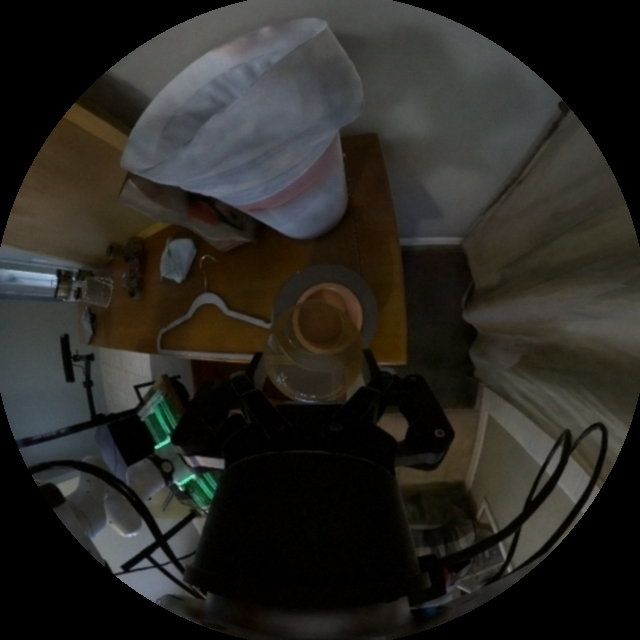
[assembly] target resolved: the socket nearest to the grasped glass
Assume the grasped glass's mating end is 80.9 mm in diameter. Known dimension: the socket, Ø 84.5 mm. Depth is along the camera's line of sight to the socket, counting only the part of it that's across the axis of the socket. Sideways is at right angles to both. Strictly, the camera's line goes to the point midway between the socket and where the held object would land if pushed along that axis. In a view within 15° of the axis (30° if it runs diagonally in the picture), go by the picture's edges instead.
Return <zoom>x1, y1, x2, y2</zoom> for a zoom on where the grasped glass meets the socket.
<zoom>180, 200, 400, 420</zoom>
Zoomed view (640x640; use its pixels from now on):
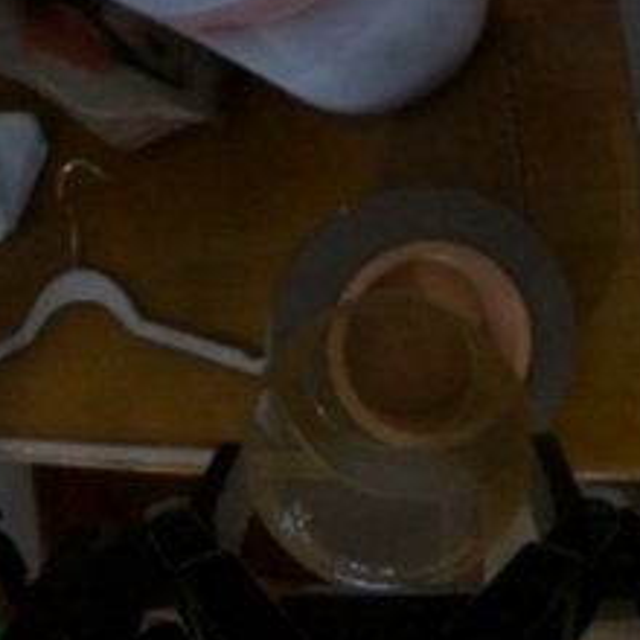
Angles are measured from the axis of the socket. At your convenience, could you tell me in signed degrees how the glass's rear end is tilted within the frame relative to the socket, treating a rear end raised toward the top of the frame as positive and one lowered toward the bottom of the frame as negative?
-15°
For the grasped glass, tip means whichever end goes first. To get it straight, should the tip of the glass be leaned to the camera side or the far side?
Lean it 7° to the camera side.
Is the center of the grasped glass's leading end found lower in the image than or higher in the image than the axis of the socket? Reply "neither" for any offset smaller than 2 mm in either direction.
lower
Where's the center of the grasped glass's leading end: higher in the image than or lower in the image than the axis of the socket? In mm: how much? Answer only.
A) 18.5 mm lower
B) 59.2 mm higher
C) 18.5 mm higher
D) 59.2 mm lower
A
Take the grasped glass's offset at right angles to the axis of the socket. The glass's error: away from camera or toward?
Toward the camera.
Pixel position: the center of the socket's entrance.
(433, 347)
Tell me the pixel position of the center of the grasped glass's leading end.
(390, 372)
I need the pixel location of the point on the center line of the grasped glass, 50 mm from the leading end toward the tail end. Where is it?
(388, 422)
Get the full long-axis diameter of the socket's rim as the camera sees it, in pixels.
182 px
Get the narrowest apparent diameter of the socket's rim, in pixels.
172 px
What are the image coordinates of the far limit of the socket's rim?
(504, 391)
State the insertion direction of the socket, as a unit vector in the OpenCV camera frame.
[-0.24, -0.14, 0.96]
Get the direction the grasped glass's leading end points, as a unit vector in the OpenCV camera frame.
[-0.01, -0.30, 0.95]
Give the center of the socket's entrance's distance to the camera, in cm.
30.3 cm
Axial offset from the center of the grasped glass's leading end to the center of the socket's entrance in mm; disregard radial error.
Can't tell exactly at this size: roughly 21 to 53 mm. A closer look would help.
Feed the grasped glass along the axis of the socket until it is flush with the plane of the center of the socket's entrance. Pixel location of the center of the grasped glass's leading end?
(373, 359)
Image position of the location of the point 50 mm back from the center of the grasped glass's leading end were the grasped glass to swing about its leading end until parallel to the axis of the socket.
(424, 398)
